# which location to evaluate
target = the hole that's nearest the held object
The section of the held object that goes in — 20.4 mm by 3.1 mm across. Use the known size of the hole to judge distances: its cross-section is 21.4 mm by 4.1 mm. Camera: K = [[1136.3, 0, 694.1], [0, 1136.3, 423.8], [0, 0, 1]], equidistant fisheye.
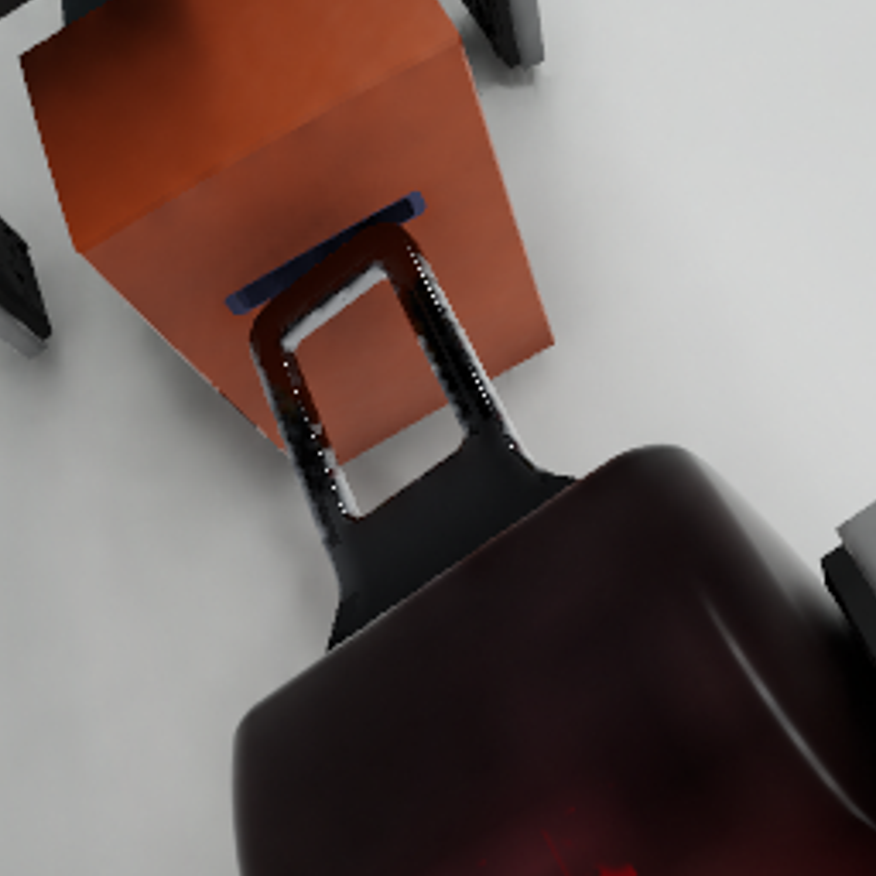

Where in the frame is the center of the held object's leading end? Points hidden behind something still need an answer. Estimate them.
x=320, y=270
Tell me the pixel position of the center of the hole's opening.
x=325, y=253
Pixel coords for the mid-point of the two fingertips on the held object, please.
x=605, y=848
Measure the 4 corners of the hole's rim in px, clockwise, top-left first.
x=233, y=294, x=407, y=195, x=416, y=215, x=247, y=311
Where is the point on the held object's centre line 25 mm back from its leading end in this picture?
x=404, y=458
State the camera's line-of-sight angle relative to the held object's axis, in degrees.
47
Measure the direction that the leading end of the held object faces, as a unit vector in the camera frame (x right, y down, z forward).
[-0.48, -0.75, 0.45]
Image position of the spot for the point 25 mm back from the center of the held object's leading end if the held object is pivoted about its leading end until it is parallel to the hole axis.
x=423, y=471
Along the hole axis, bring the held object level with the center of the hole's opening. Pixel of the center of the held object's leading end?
x=304, y=237
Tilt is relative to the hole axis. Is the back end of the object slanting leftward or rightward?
It slants leftward.
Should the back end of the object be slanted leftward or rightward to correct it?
It should be slanted rightward.
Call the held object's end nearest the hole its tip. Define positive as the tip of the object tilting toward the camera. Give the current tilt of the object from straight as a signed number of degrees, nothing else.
-9
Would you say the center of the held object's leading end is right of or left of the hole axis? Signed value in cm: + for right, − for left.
-0.1
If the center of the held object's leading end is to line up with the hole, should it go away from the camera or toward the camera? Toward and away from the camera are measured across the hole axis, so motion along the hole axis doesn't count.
away
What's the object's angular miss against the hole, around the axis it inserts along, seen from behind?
13 degrees counterclockwise
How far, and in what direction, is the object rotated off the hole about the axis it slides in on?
13 degrees counterclockwise
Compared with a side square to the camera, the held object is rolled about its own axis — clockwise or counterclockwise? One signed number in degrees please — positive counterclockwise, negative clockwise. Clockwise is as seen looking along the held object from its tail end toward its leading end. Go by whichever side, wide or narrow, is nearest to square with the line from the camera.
19
